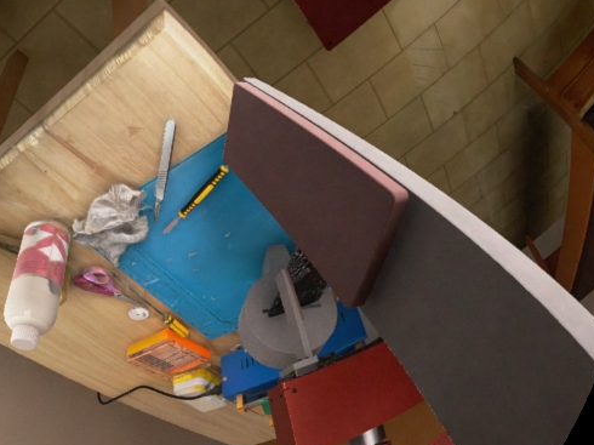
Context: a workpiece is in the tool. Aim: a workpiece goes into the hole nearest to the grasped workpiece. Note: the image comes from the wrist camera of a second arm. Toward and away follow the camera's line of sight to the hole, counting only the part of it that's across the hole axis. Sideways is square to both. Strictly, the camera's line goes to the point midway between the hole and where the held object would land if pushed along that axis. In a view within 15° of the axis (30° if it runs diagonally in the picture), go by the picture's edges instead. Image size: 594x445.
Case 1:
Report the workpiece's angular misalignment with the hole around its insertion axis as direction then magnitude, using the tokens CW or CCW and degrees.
CCW 13
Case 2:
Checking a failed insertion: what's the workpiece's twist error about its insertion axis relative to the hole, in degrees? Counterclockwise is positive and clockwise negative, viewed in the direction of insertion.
13°
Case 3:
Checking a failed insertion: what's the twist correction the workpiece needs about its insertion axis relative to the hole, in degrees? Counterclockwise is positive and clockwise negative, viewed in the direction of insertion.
-13°
